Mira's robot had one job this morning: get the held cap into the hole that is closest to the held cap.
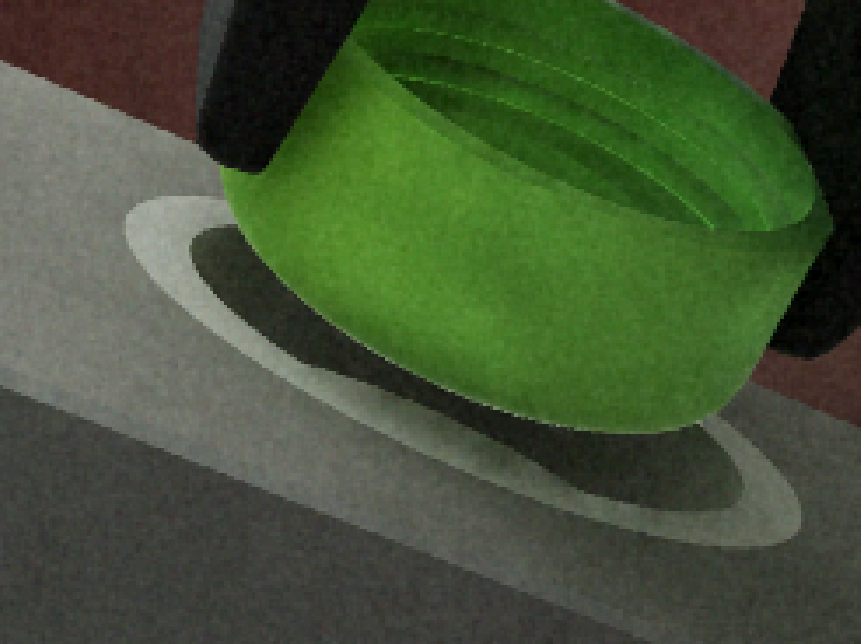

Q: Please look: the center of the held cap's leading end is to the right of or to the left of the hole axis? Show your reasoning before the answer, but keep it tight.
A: Leading end at [479, 276], hole at [474, 362]
Gap along the axis ≈ 4.0 mm
Pushed straight in, it lands at [446, 343]
Its miss has a component of 33.2 px to the left
Scale that way ≈ 18.59 px/mm
Offset = 33.2 / 18.59 = 1.8 mm
Answer: left
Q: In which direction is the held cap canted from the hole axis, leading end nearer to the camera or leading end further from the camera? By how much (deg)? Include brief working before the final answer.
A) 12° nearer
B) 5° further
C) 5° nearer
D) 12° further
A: If it were straight, the held cap would be seen about 77° from end-on
It's seen about 65° from end-on
Its tail end leans 77 - 65 = 12° nearer to the camera, so its leading end points further from the camera
Answer: D
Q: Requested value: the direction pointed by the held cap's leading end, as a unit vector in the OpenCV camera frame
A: [-0.47, 0.85, 0.23]
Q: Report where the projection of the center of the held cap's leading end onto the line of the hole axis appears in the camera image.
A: [507, 295]
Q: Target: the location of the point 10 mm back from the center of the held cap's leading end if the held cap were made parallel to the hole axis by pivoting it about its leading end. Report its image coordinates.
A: [560, 111]
